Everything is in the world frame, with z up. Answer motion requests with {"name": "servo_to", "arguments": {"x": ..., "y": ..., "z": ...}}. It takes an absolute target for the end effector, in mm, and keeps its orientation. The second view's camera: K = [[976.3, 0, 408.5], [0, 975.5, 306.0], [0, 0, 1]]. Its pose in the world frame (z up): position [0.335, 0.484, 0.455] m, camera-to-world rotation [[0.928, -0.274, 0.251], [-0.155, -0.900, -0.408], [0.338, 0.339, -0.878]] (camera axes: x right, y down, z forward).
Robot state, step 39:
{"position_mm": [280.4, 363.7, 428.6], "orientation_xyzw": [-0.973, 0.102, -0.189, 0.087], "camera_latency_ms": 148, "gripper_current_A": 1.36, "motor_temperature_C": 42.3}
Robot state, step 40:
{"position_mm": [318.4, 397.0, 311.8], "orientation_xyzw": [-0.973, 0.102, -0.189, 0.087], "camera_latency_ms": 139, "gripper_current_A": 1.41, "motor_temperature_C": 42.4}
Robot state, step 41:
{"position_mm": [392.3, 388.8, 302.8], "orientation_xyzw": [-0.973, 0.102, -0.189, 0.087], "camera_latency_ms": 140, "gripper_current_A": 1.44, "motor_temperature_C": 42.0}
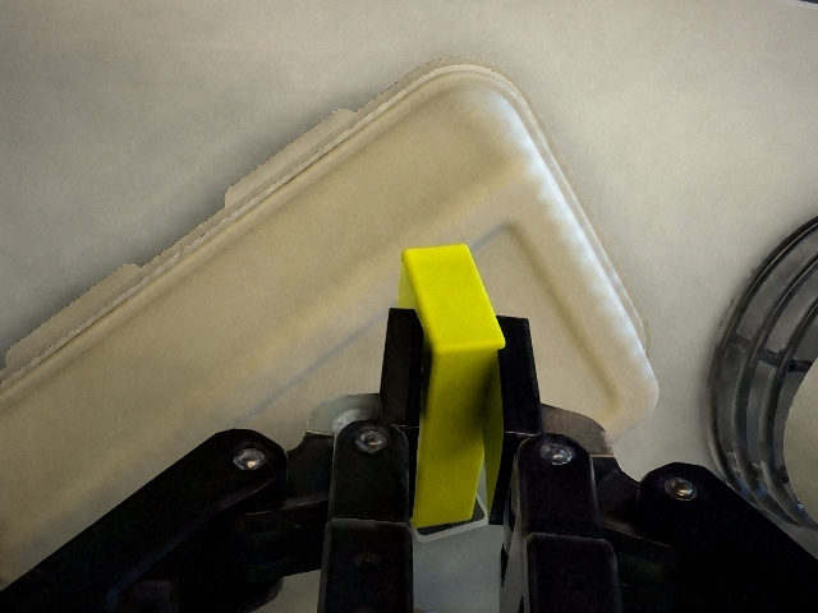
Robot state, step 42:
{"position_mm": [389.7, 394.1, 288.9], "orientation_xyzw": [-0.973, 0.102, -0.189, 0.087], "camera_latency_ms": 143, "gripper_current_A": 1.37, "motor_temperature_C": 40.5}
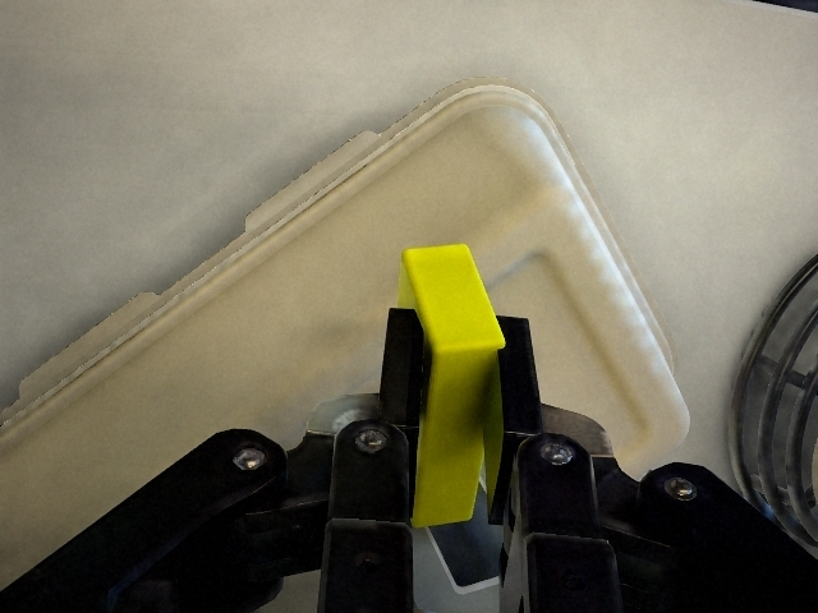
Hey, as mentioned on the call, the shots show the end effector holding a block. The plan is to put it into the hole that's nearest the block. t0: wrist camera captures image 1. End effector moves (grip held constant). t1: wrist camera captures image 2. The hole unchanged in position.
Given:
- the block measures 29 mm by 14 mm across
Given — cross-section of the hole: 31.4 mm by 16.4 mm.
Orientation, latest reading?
[-0.973, 0.102, -0.189, 0.087]
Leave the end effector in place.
{"name": "servo_to", "arguments": {"x": 389.7, "y": 394.1, "z": 288.9}}
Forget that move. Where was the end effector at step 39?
[280.4, 363.7, 428.6]
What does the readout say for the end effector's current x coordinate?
389.7 mm
